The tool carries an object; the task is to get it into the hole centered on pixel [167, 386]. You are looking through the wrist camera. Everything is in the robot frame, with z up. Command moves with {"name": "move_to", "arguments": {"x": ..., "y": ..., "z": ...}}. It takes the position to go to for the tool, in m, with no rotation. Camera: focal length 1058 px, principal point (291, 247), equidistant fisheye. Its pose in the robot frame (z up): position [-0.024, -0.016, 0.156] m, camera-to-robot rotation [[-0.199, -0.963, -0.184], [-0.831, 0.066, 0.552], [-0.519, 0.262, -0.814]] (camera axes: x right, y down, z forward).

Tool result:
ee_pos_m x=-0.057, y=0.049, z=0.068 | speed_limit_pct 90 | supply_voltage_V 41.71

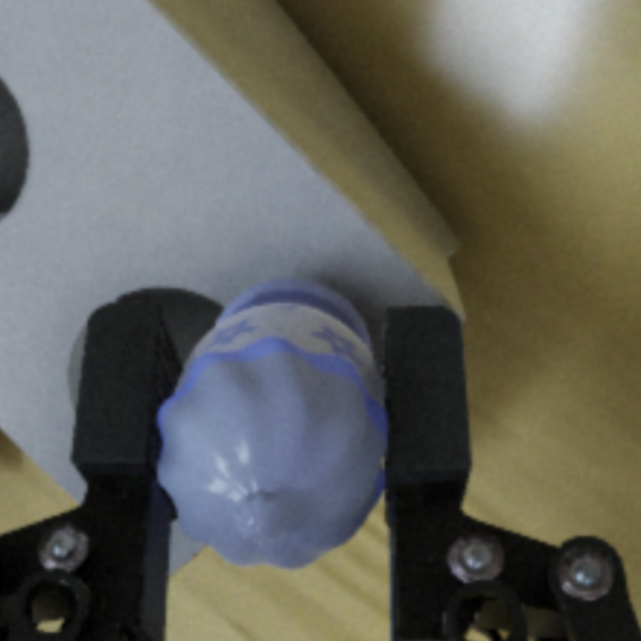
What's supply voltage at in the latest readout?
41.71 V
